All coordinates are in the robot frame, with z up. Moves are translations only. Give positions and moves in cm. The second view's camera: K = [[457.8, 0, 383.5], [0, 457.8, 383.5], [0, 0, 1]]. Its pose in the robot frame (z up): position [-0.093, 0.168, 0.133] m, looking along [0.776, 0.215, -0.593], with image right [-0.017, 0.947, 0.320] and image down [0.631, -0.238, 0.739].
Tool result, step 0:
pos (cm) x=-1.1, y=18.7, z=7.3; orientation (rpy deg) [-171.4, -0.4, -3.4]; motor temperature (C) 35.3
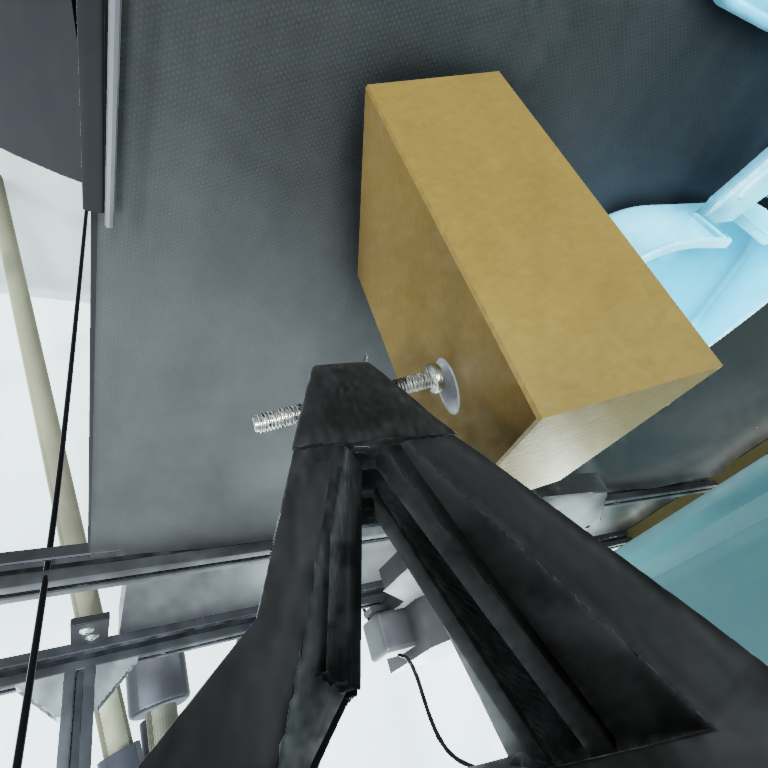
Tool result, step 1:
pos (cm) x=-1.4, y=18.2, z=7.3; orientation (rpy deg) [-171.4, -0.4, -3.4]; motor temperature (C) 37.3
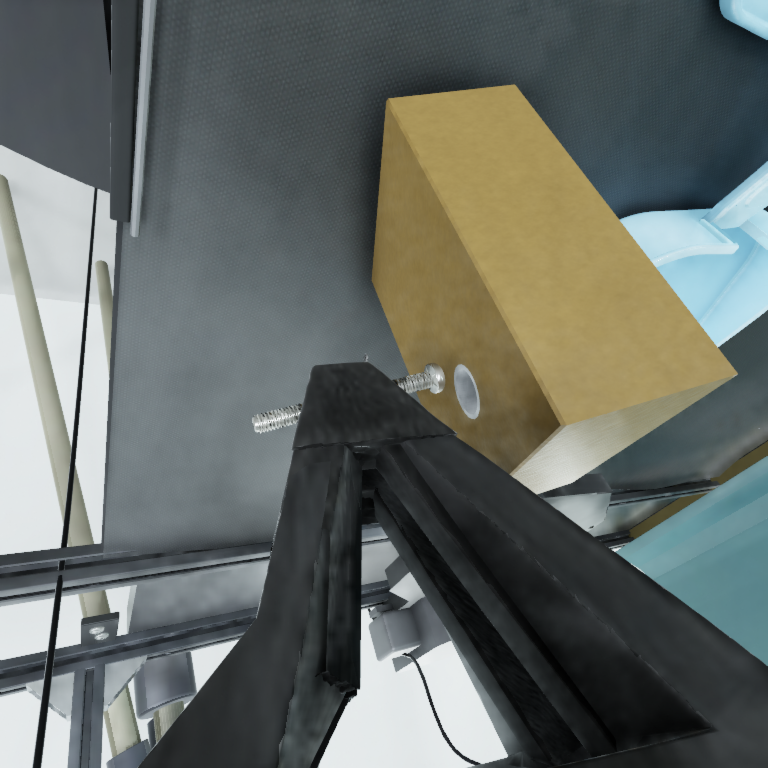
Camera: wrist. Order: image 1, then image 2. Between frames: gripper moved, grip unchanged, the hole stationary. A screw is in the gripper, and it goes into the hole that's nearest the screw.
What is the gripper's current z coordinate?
7.3
